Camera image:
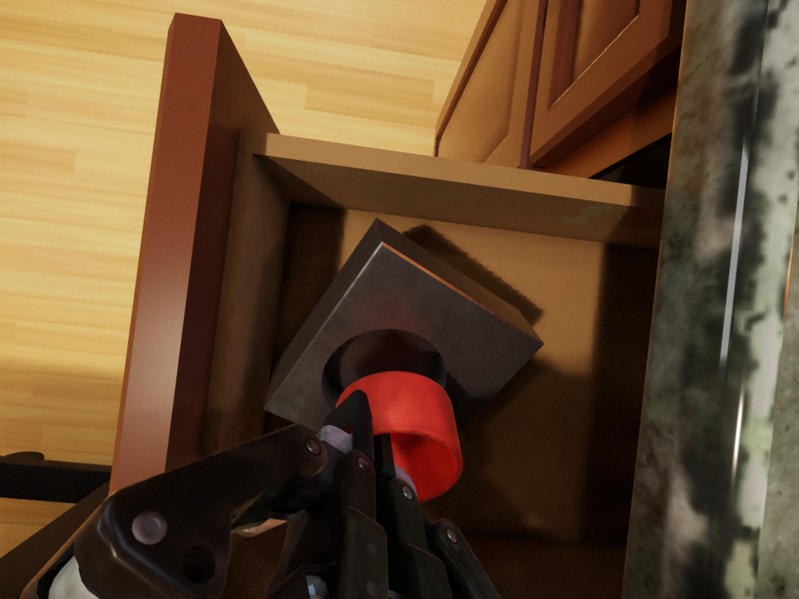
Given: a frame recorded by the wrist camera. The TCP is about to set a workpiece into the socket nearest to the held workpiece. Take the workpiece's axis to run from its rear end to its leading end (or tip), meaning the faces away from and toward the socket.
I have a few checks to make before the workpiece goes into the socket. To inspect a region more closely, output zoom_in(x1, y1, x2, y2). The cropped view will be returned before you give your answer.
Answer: zoom_in(260, 230, 500, 470)
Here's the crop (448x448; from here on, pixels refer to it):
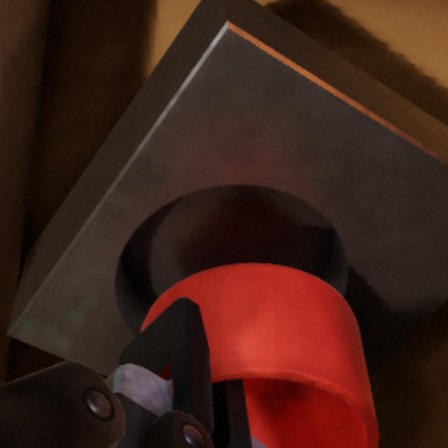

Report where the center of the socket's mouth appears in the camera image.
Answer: (233, 284)

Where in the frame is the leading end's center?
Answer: (249, 331)

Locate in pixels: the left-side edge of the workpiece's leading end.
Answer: (146, 339)

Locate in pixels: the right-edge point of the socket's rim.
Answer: (347, 267)

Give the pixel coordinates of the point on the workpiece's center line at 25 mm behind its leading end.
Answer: (252, 424)

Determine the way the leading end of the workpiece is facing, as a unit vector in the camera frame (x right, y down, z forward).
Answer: [-0.03, -0.59, 0.81]

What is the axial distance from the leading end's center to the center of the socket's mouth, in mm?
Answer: 9 mm

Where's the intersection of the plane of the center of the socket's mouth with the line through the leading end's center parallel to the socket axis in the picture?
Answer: (246, 306)

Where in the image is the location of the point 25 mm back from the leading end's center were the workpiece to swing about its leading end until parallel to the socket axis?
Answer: (261, 412)

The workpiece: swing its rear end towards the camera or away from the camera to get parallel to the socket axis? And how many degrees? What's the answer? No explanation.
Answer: Towards, 8.4°

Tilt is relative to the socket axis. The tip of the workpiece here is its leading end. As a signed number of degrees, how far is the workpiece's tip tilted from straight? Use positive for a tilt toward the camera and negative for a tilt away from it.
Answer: +8.4°

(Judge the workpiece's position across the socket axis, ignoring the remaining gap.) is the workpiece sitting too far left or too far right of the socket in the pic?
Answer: too far right

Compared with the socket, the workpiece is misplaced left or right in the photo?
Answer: Right

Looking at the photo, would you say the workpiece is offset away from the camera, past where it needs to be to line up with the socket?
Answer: Yes

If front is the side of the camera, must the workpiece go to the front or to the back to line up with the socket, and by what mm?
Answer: To the front, 8 mm.
